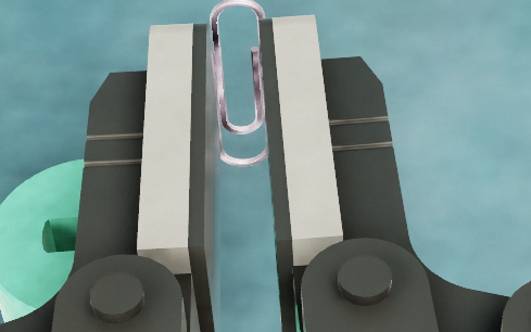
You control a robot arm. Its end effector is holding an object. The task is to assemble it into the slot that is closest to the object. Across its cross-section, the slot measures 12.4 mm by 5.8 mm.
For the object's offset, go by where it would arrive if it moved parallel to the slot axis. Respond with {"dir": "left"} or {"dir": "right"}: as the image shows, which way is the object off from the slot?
{"dir": "right"}

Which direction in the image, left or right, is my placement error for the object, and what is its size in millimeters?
Right, 21.5 mm

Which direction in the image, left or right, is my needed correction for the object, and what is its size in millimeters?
Left, 21.5 mm

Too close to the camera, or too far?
Too far.
